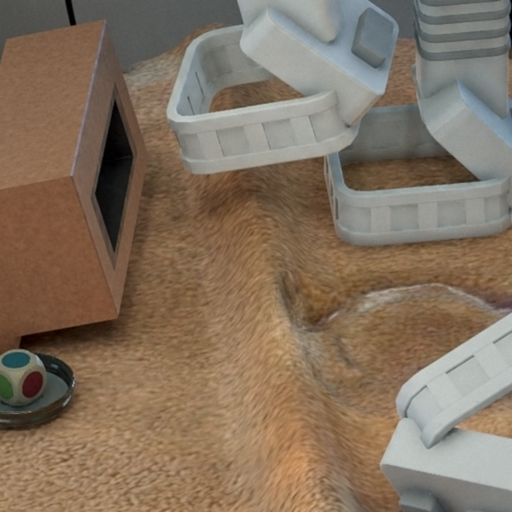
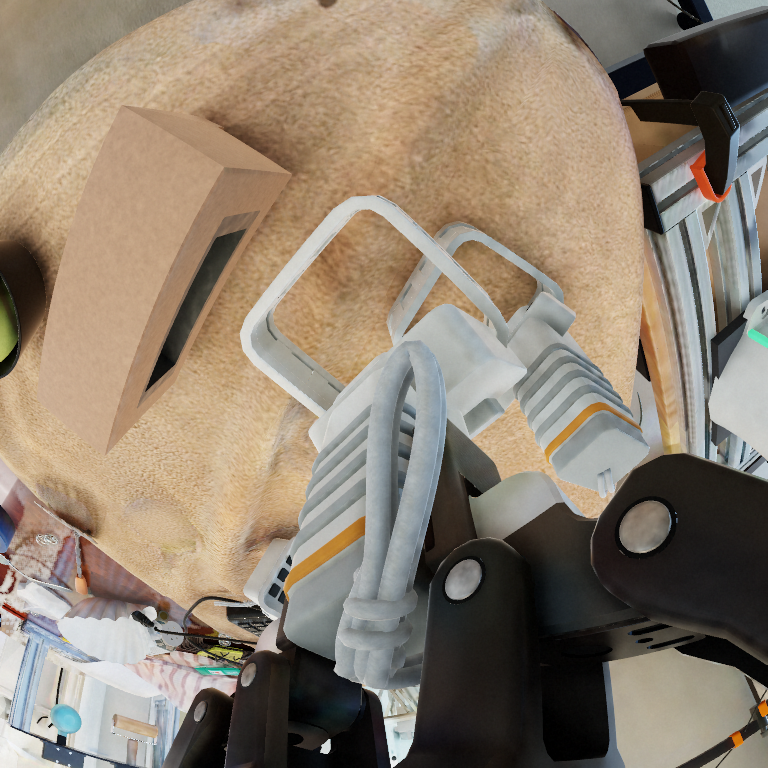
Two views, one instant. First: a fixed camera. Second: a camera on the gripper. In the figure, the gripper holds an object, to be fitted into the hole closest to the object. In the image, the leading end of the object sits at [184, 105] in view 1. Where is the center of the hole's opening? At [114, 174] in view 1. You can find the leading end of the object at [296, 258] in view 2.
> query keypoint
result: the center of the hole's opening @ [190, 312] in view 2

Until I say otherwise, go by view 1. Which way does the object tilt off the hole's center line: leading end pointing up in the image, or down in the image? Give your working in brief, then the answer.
Leading end at [184, 105]
50 mm back along its center line: [297, 86]
If it were straight, that would be at [299, 82]
The difference has a component of 3.4 px down in the image
At about 2.39 px/mm, that's 3.4 / 2.39 = 1.4 mm
Its rear end leans asin(1.4 / 50) = 2° that way, so its leading end points up in the image
Answer: Up
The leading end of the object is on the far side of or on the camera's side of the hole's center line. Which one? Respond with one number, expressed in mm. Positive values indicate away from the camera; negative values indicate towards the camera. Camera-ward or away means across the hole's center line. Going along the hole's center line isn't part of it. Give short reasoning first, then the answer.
View 1: leading end at [184, 105], hole at [114, 174]
View 2: leading end at [296, 258], hole at [190, 312]
Let g be the gap along the axis, d the offset away from view 1's camera, and s the offset downward in view 1
s ≈ -23.0 mm
In view 1 it looks 34.7 mm out along the axis: 0.97 g + 0.23 d = 34.7
In view 2 it looks -37.6 mm across the axis (down is positive): -1.0 d - 0.06 s = -37.6
Solving: g = 26.5 mm, d = 39.0 mm
Answer: 39.0
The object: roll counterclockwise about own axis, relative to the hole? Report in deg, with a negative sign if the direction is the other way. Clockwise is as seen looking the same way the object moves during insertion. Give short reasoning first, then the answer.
Across its leading end, its midline runs from [175, 78] to [193, 131]
Matched to the hole, that would run from [176, 78] to [193, 131]
So it's rolled about 1° counterclockwise
Answer: 1
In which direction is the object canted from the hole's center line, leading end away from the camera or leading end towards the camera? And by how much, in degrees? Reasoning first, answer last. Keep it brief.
If it were straight, the object would be seen about 78° from end-on
It's seen about 73° from end-on
Its rear end leans 78 - 73 = 5° towards the camera, so its leading end points away from the camera
Answer: 5° away
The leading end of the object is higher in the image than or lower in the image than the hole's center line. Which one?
Higher
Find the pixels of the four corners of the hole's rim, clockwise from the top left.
[114, 97], [133, 156], [114, 254], [94, 194]
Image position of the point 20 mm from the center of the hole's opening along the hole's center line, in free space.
[161, 165]
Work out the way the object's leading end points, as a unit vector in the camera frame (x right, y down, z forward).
[-0.94, 0.14, 0.31]
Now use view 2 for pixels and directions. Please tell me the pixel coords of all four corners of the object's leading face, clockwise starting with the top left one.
[345, 195], [356, 194], [261, 307], [236, 329]
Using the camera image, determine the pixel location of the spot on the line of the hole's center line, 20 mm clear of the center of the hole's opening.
[227, 338]
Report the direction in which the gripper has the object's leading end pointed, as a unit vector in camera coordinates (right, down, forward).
[-0.73, -0.62, -0.27]
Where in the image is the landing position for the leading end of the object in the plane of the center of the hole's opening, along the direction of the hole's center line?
[239, 219]
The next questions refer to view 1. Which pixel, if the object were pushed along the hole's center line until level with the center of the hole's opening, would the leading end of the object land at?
[124, 116]
